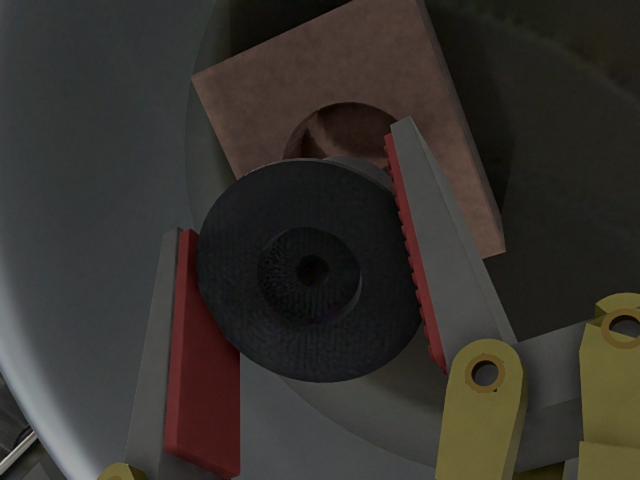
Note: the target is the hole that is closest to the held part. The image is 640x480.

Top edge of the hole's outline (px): [351, 102]

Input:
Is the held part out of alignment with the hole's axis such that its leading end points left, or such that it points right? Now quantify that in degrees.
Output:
0°
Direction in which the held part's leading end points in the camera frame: [0.21, -0.33, 0.92]
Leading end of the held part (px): [343, 218]

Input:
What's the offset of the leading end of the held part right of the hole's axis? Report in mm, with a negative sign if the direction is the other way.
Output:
0.6
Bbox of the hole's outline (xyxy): [281, 102, 422, 241]
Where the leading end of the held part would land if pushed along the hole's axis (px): [351, 205]
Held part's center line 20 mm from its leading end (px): [330, 241]

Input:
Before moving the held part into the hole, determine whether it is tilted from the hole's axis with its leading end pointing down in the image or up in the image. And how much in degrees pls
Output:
0°
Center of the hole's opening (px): [350, 174]
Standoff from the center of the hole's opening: 13.0 mm

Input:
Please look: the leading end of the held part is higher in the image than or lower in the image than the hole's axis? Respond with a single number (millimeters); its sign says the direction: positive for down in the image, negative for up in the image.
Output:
9.7

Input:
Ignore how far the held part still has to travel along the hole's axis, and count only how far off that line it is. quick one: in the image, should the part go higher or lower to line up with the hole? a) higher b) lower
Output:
a
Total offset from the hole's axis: 9.8 mm
